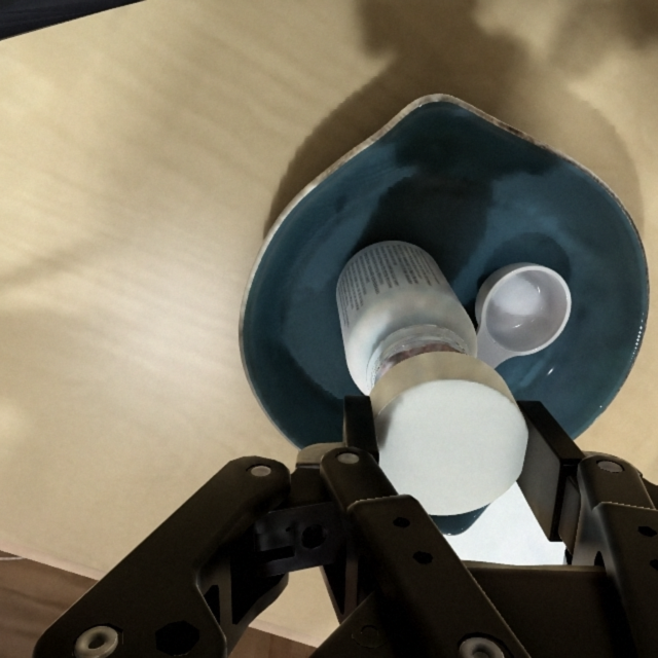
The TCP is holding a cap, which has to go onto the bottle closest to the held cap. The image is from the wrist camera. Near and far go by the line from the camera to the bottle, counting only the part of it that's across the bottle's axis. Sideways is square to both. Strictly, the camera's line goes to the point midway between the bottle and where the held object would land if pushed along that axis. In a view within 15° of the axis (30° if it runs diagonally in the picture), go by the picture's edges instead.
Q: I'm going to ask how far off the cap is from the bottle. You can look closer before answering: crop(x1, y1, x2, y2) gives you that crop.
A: crop(270, 240, 550, 520)
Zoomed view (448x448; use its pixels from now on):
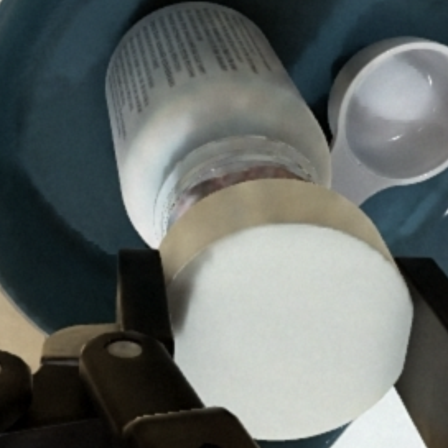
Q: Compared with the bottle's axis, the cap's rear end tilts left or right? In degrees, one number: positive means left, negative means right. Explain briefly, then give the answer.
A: Leading end at (268, 285)
10 mm back along its center line: (277, 316)
If it were straight, that would be at (281, 320)
The difference has a component of 2.4 px left
At about 5.78 px/mm, that's 2.4 / 5.78 = 0.4 mm
Its rear end leans asin(0.4 / 10) = 2° that way, so its leading end points right
Answer: 2
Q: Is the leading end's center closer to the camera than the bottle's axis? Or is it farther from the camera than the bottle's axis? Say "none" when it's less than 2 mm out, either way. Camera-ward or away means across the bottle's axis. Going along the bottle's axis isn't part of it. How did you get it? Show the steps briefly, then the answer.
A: Leading end at (268, 285), bottle at (250, 240)
Gap along the axis ≈ 28.0 mm
Pushed straight on, it lands at (239, 206)
Its miss has a component of 35.6 px closer to the camera
Scale that way ≈ 3.89 px/mm
Offset = 35.6 / 3.89 = 9.2 mm
Answer: Closer
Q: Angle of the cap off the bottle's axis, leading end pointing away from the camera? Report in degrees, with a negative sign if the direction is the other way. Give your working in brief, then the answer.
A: If it were straight, the cap would be seen about 39° from end-on
It's seen about 32° from end-on
Its rear end leans 39 - 32 = 7° closer to the camera, so its leading end points farther from the camera
Answer: 7
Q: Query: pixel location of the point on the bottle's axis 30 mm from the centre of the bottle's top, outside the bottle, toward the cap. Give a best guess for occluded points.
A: (283, 329)
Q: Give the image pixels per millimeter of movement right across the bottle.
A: 4.7
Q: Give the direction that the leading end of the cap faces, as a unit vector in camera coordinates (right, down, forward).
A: [0.02, -0.38, 0.92]
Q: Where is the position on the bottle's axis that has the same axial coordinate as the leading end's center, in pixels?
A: (281, 322)
